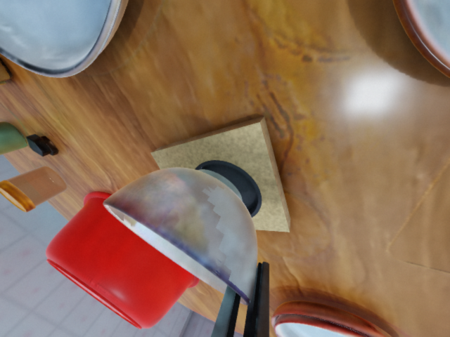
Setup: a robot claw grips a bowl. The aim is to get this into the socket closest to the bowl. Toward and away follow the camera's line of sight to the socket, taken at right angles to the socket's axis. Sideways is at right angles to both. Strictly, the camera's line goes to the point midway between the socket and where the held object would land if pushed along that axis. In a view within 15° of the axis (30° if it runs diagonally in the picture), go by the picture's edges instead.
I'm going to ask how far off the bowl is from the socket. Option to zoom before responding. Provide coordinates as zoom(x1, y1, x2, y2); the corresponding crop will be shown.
zoom(120, 70, 350, 300)
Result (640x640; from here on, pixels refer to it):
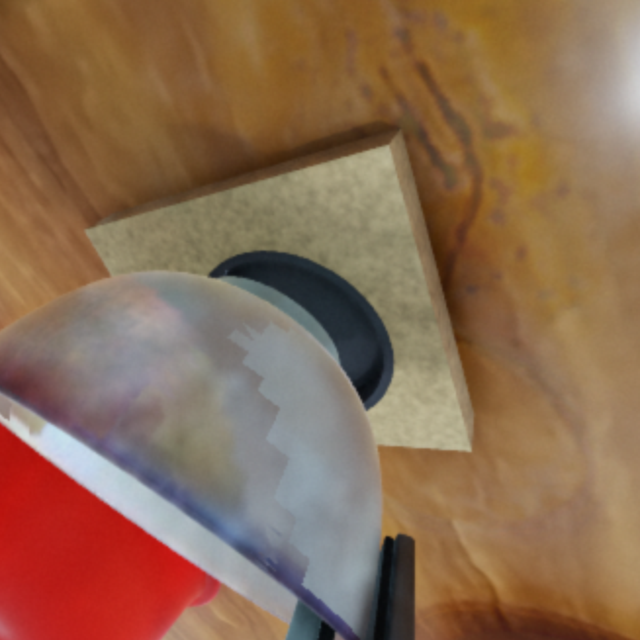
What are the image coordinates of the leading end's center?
(267,335)
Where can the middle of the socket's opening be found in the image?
(288,344)
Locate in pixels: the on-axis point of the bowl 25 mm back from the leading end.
(227,395)
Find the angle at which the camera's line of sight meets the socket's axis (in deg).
46.9
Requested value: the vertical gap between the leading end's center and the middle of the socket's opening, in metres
0.0269
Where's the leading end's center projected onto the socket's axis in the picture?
(262,389)
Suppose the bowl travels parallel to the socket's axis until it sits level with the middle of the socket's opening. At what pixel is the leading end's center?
(296,293)
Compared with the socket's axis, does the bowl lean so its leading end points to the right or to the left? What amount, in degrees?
0.7 degrees right
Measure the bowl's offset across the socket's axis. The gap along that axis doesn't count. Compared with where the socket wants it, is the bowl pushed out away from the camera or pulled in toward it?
Pulled in
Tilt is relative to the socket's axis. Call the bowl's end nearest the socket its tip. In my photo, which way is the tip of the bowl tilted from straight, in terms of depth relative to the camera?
Toward the camera
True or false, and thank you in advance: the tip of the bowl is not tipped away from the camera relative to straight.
True
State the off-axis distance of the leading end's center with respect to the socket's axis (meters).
0.0279
